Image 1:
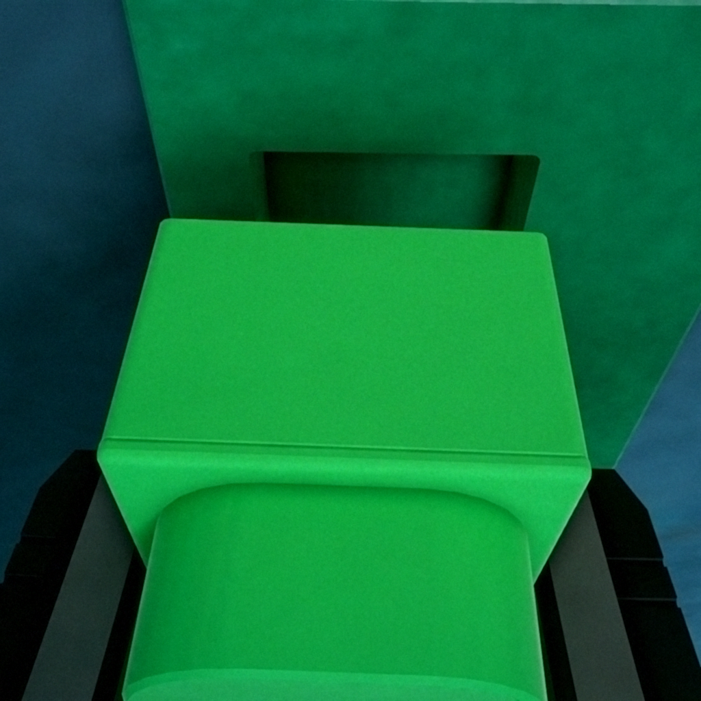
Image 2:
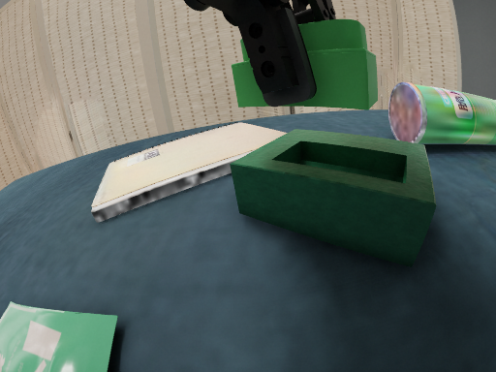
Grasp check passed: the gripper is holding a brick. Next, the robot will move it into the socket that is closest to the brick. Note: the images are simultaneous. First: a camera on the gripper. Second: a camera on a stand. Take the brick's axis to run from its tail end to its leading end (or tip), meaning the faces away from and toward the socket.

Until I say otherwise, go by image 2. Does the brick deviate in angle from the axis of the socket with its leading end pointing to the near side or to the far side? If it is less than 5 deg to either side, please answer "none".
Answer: none
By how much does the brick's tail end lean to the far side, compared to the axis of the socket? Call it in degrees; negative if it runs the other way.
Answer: -1
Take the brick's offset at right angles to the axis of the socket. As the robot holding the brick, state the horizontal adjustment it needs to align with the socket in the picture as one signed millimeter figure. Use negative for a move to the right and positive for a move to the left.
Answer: -16.9 mm
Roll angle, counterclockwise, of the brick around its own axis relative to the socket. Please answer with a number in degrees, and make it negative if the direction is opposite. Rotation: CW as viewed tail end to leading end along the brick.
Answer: -1
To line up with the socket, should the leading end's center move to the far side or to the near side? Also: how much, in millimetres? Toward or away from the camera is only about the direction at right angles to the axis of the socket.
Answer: near side, 0.3 mm
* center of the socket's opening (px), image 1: (382, 333)
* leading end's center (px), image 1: (346, 434)
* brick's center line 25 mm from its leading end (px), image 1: (337, 661)
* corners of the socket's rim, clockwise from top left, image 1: (247, 151), (541, 155), (469, 450), (281, 448)
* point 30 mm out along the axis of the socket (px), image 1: (387, 511)
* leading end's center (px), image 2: (308, 101)
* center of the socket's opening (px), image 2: (343, 156)
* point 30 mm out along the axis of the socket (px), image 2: (342, 97)
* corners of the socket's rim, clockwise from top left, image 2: (271, 159), (300, 140), (406, 155), (406, 183)
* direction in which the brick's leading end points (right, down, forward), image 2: [0.15, 0.87, 0.47]
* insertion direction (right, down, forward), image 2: [0.14, 0.88, 0.46]
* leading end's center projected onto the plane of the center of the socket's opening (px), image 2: (311, 155)
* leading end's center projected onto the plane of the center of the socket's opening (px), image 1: (348, 257)
